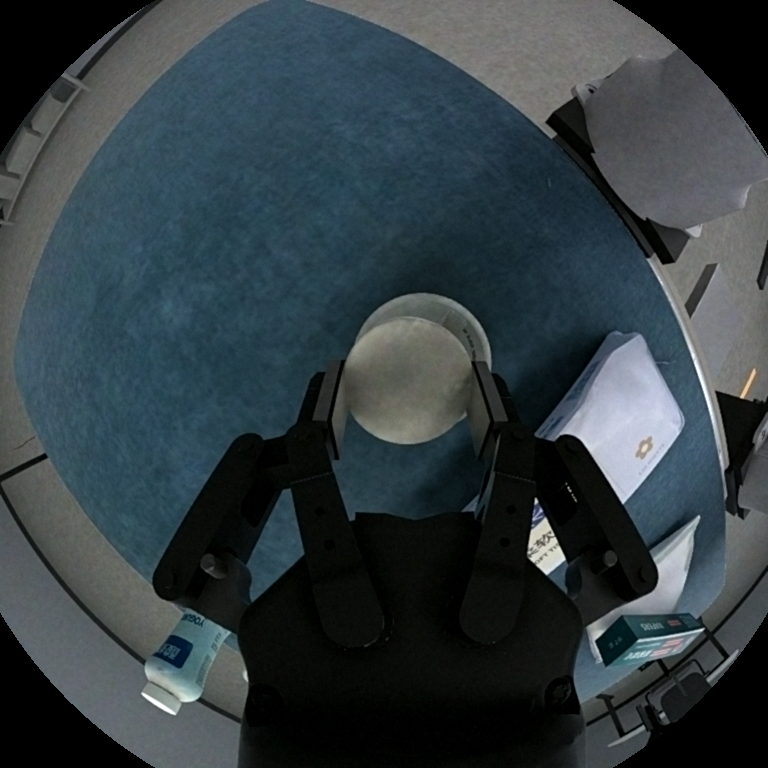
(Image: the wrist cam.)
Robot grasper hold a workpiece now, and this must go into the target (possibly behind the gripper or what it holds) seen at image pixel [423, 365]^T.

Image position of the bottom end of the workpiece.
[406, 373]
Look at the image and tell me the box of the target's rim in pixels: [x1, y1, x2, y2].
[357, 299, 486, 427]
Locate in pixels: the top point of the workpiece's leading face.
[407, 316]
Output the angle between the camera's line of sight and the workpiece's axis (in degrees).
15°
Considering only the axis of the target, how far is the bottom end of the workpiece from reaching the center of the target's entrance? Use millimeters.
Hard to tell from nearly end-on: roughly 3 to 20 mm. A look from the side would help.
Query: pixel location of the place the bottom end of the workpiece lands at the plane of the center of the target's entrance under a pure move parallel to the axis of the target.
[405, 369]
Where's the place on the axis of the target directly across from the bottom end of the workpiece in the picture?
[425, 368]
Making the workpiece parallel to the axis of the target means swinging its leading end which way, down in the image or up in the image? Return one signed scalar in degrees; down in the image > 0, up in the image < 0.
7
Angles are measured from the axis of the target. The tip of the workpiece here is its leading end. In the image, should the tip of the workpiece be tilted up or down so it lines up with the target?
down
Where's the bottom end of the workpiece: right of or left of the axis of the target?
Left
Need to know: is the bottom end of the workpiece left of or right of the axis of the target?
Left
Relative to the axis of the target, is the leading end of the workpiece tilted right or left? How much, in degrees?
Left, 1°
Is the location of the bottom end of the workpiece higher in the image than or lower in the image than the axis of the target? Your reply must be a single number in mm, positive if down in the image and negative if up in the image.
2.2
